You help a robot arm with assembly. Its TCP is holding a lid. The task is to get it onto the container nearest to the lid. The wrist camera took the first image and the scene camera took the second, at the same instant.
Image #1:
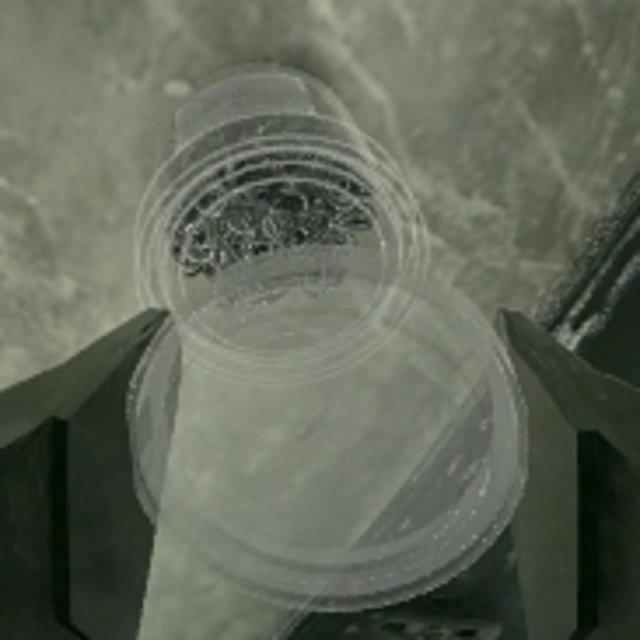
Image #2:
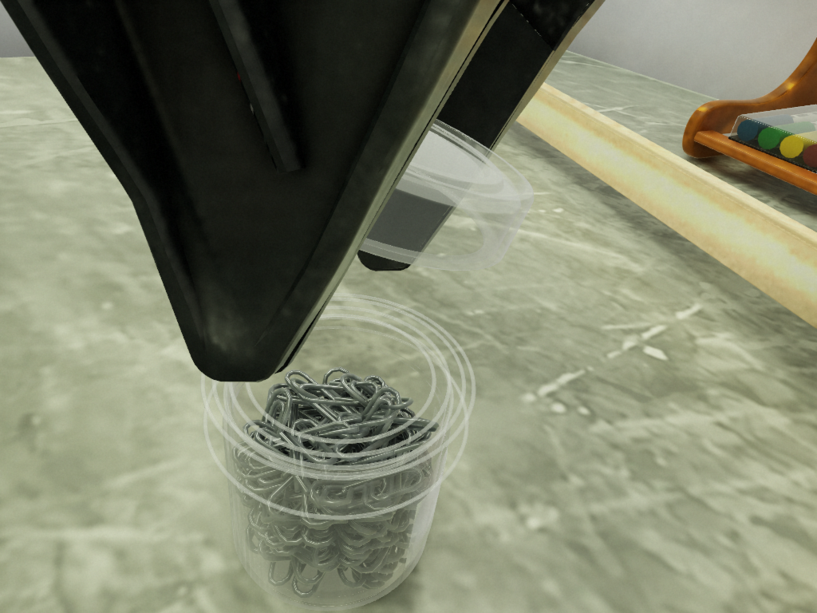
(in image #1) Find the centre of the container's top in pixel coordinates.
(284, 273)
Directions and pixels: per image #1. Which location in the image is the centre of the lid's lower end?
(327, 422)
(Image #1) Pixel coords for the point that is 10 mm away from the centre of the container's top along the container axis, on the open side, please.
(292, 301)
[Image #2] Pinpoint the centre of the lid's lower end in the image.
(352, 182)
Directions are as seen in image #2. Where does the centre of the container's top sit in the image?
(342, 367)
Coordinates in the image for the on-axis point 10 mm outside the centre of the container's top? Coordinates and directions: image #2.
(344, 332)
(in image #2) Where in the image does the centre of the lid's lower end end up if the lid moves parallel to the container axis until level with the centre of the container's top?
(341, 369)
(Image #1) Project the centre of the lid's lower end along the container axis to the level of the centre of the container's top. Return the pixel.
(287, 273)
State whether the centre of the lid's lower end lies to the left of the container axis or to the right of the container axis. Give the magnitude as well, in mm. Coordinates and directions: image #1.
0.6 mm right
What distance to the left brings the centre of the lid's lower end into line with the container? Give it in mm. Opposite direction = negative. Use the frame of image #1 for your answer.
0.6
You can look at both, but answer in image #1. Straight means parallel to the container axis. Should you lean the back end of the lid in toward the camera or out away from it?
away
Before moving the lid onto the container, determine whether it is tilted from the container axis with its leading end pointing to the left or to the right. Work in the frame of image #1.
Right
